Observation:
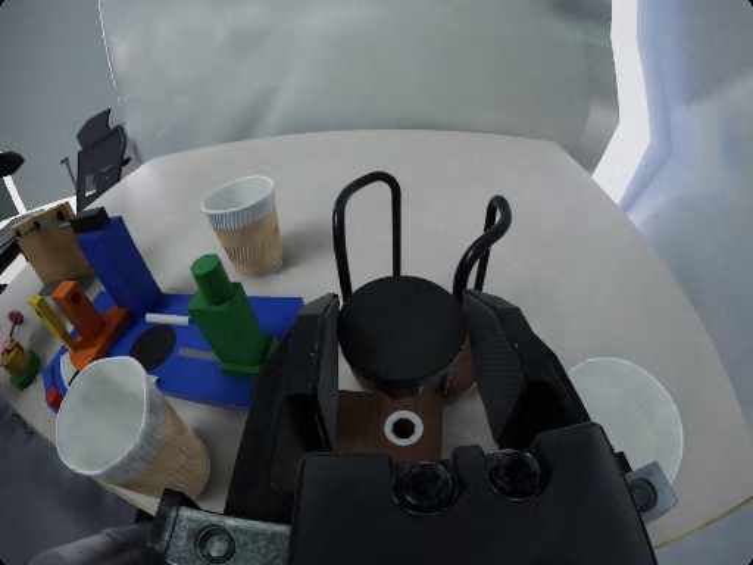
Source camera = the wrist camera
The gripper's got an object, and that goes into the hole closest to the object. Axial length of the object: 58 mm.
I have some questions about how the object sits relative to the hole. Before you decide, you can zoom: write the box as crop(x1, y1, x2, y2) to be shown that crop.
crop(340, 330, 490, 480)
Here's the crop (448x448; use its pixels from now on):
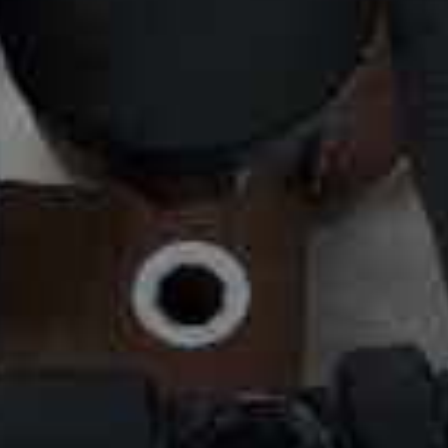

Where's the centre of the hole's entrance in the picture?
(191, 292)

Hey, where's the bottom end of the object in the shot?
(178, 200)

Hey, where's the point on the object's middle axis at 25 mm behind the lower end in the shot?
(180, 125)

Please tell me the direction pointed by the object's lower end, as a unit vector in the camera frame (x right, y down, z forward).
[0.05, 0.69, 0.72]

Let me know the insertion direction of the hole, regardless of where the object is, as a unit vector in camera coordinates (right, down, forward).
[0.06, 0.74, 0.67]

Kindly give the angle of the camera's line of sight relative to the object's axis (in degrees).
23

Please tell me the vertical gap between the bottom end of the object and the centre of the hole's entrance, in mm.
27.3

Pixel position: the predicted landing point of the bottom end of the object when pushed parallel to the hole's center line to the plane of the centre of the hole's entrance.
(178, 270)

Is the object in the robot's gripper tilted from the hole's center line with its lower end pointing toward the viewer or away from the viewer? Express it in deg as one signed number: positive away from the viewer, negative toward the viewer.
+4

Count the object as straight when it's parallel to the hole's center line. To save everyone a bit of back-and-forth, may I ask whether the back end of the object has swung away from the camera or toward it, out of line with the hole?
Toward

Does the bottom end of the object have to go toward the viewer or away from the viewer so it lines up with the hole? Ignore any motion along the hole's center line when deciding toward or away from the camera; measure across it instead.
toward

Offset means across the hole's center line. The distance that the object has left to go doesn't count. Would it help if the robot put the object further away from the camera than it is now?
No
